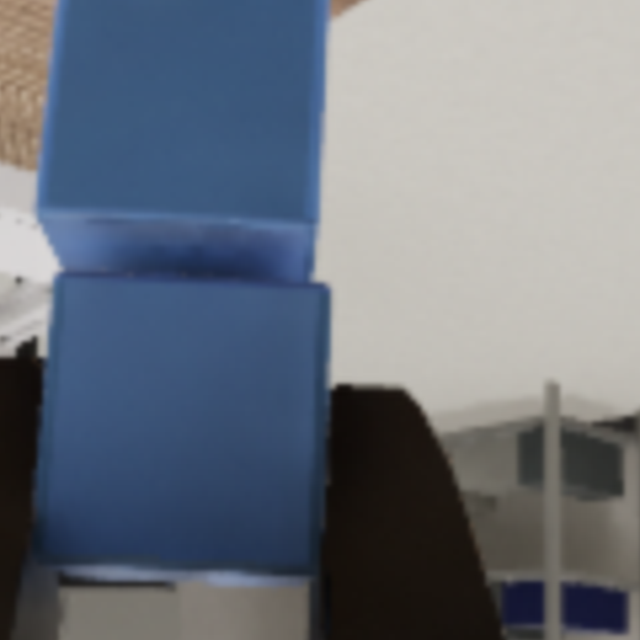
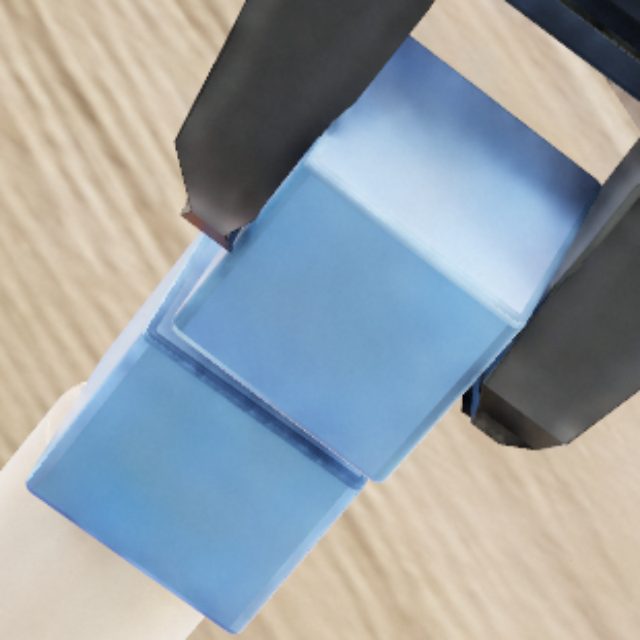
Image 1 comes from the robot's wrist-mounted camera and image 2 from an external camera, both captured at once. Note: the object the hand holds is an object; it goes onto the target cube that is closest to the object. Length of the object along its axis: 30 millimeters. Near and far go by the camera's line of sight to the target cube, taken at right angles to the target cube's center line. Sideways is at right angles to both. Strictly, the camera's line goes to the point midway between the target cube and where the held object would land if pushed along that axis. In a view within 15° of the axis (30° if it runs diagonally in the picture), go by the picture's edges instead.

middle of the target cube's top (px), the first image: [183, 268]
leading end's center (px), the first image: [196, 310]
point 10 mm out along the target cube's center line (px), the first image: [176, 352]
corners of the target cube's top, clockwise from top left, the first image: [29, 213], [320, 228], [309, 313], [71, 300]
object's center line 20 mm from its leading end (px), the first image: [186, 484]
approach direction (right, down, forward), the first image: [0.06, -0.97, 0.24]
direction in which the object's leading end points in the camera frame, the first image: [0.05, -0.98, 0.20]
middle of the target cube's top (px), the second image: [294, 340]
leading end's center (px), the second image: [318, 338]
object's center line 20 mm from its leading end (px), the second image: [411, 229]
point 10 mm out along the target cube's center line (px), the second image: [340, 284]
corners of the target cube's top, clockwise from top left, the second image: [225, 197], [439, 351], [365, 489], [142, 329]
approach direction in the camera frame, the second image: [-0.53, 0.62, 0.57]
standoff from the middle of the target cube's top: 4 mm
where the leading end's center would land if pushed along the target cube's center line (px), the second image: [299, 361]
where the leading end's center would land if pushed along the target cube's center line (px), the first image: [198, 276]
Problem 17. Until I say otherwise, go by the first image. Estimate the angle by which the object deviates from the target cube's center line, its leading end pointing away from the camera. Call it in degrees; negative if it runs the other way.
-2
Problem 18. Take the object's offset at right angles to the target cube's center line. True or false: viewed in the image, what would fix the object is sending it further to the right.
False
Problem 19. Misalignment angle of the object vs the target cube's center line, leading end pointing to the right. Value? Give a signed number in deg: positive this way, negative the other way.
-1
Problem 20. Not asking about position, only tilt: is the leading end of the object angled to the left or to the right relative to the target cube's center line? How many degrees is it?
1 degree left
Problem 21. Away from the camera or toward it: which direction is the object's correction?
Toward the camera.
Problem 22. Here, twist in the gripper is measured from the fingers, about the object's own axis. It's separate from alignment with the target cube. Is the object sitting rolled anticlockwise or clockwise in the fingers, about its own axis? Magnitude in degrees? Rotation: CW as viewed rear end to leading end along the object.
1 degree clockwise
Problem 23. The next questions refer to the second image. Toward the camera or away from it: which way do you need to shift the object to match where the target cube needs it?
Away
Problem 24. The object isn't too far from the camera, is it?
No, it isn't.
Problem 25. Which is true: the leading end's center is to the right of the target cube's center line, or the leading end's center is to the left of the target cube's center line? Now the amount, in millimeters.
2 mm right
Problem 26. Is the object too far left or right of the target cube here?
right
